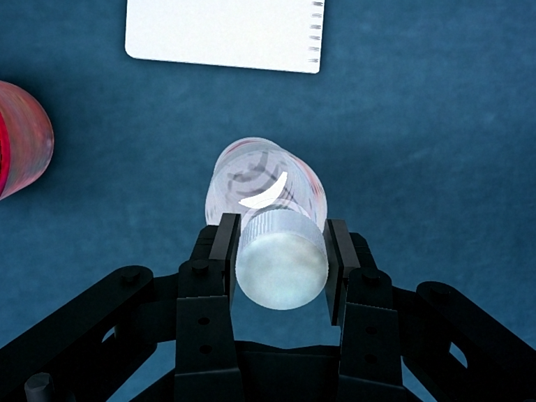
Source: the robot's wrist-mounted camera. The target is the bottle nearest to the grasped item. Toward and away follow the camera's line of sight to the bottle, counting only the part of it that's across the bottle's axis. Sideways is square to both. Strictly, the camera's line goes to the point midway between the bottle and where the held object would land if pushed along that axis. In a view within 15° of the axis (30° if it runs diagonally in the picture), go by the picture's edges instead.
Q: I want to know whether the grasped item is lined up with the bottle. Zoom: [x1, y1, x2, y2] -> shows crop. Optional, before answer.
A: [200, 170, 360, 330]
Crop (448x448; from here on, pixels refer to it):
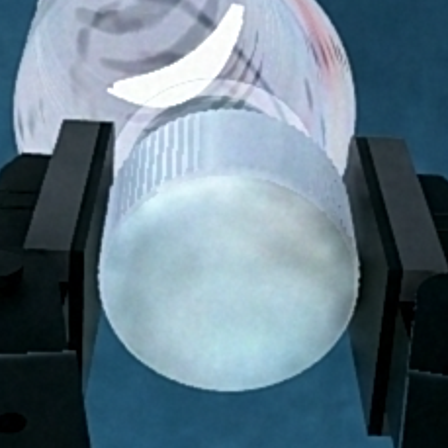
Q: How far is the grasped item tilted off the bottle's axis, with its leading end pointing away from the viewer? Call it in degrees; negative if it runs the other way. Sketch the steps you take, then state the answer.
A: Leading end at (227, 217)
10 mm back along its center line: (228, 255)
If it were straight, that would be at (236, 240)
The difference has a component of 12.2 px away from the viewer
At about 7.44 px/mm, that's 12.2 / 7.44 = 1.6 mm
Its back end leans asin(1.6 / 10) = 9° that way, so its leading end points toward the viewer
Final answer: -9
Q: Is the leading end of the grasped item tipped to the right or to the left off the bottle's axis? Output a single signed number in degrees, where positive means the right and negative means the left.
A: 10
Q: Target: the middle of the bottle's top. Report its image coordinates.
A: (213, 186)
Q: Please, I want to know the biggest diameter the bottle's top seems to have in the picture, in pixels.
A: 219 px
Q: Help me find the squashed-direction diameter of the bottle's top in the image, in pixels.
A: 207 px
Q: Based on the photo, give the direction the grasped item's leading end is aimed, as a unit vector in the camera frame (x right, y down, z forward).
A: [0.02, -0.40, 0.92]
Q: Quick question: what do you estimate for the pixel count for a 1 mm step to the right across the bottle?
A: 6.8
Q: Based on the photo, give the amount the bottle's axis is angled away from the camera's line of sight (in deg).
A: 16°
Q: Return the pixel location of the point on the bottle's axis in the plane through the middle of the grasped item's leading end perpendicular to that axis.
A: (225, 216)
